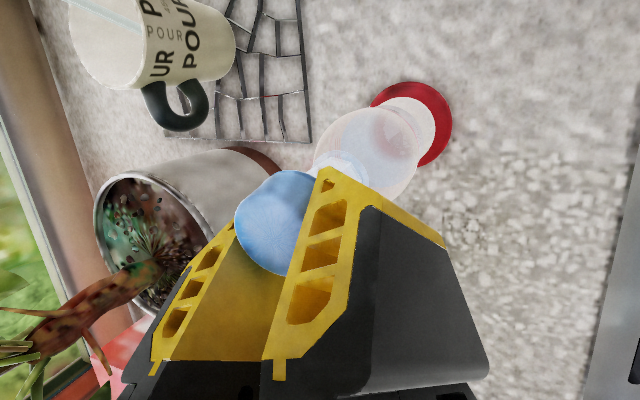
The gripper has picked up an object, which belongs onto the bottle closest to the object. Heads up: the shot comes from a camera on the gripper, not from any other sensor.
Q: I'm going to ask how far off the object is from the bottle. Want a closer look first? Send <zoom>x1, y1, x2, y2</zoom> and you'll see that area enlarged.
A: <zoom>230, 130, 440, 340</zoom>
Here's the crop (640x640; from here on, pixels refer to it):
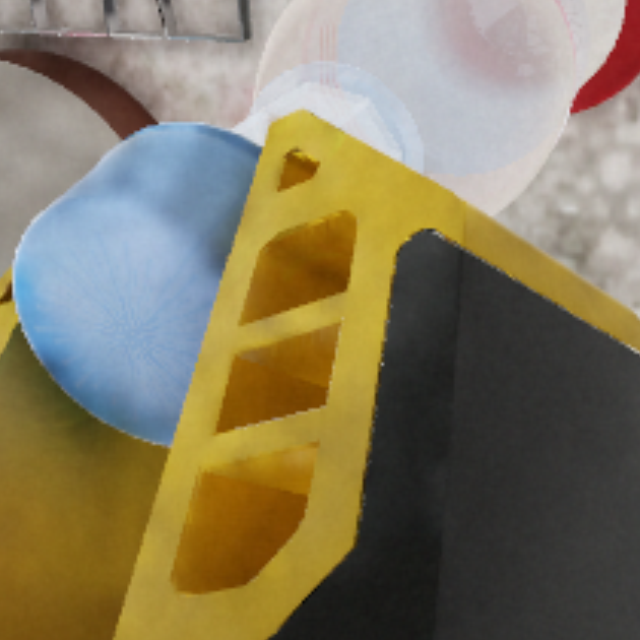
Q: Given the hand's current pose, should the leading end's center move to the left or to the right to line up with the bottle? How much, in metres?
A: Left, 0.0049 m
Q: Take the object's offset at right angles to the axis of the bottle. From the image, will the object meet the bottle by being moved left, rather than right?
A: Yes
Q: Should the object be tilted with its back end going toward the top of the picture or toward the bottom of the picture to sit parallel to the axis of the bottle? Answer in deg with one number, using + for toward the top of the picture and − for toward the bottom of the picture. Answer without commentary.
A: 9.3
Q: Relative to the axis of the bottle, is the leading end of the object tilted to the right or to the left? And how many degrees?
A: Right, 0.7°
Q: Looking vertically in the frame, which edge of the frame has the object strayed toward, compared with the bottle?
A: The top edge
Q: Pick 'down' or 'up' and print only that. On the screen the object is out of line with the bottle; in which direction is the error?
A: up
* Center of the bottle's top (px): x=289, y=190
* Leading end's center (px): x=213, y=244
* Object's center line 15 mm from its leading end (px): x=150, y=314
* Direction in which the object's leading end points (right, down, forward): [0.40, -0.47, 0.79]
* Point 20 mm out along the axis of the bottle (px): x=232, y=236
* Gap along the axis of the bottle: 0.0350 m
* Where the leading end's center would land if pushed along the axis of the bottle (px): x=319, y=161
